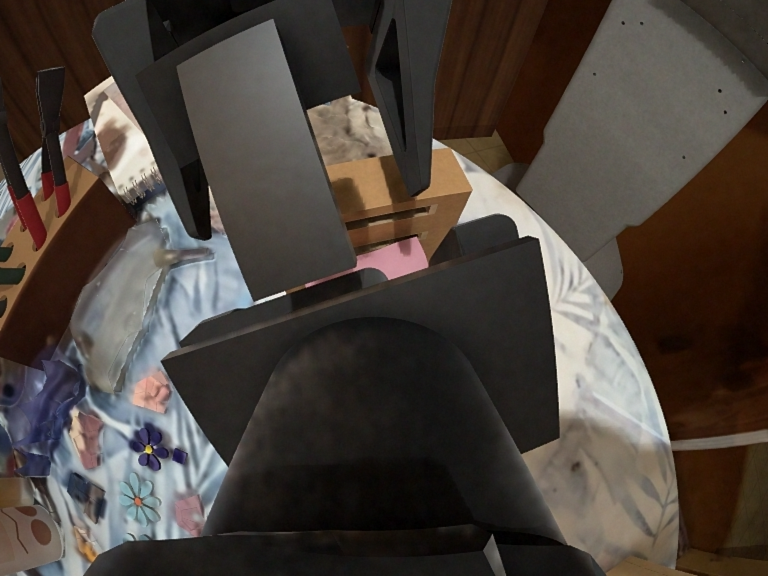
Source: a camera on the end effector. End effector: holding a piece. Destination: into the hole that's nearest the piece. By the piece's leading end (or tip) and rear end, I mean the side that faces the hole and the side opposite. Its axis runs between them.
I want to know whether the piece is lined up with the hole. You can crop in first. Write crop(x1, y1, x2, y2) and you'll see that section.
crop(220, 170, 460, 410)
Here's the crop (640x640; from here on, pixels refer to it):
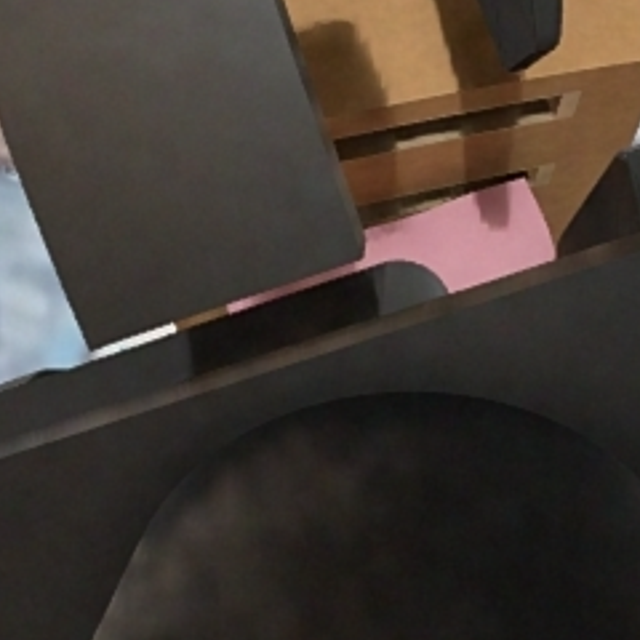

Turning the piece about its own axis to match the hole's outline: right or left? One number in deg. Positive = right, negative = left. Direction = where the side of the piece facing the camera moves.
14
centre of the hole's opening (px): [374, 211]
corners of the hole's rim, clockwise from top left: [201, 242], [539, 167], [532, 186], [208, 259]
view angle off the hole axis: 63 degrees
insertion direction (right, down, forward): [-0.28, -0.90, 0.34]
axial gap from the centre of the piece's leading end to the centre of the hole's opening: 4.7 mm
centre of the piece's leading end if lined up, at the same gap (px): [379, 230]
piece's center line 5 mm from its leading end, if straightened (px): [377, 249]
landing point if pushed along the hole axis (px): [365, 210]
